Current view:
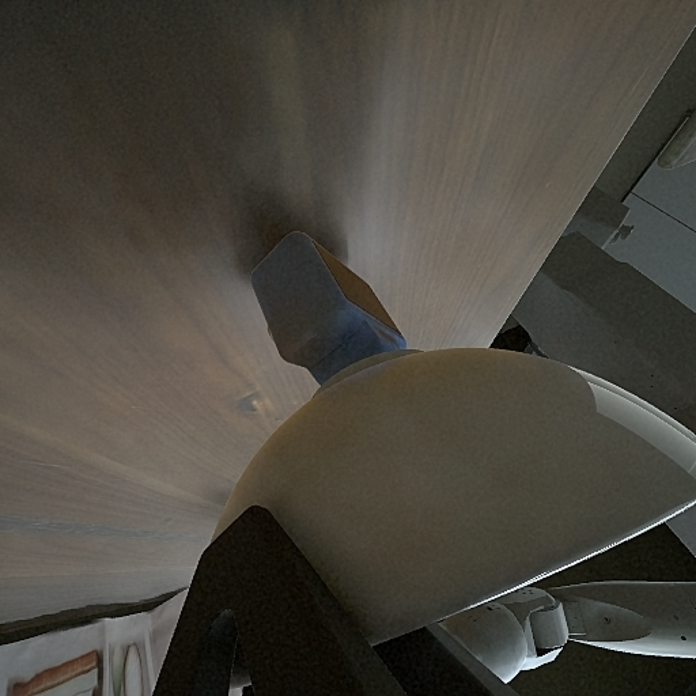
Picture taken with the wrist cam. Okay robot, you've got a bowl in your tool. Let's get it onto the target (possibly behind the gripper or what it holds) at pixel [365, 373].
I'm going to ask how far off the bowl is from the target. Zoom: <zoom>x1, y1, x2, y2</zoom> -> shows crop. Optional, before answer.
<zoom>260, 290, 600, 630</zoom>
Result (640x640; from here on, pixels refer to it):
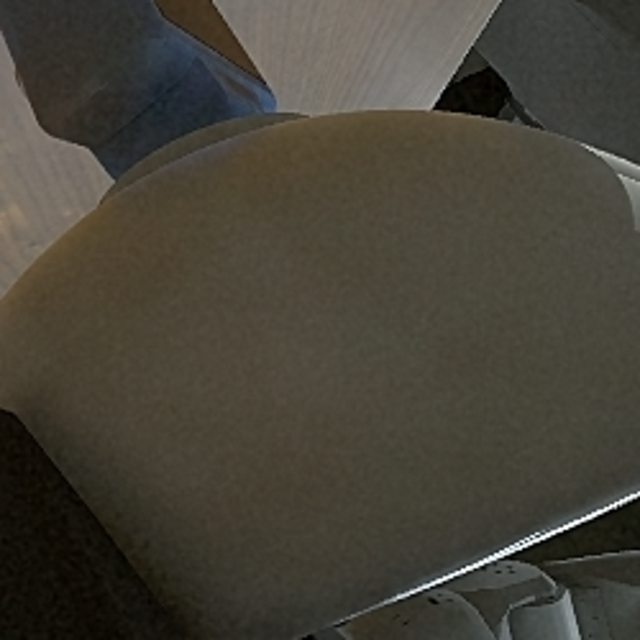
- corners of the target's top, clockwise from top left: (123, 189), (227, 104), (271, 127), (176, 200)

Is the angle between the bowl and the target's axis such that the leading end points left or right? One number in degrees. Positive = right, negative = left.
6

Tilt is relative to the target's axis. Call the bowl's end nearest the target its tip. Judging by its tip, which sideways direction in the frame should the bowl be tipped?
Left
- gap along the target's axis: 8.3 mm
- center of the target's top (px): (199, 157)

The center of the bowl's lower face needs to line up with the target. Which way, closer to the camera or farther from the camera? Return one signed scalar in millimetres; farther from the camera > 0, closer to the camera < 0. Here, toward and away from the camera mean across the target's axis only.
-1.8
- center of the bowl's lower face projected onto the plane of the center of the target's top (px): (199, 161)
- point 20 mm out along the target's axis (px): (243, 234)
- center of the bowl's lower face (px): (216, 191)
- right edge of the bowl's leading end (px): (333, 139)
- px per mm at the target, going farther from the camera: 1.9

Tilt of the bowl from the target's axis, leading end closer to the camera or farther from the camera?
farther
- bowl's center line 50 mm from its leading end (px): (319, 436)
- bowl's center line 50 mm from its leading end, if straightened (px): (347, 423)
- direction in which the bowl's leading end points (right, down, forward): [-0.31, -0.77, 0.55]
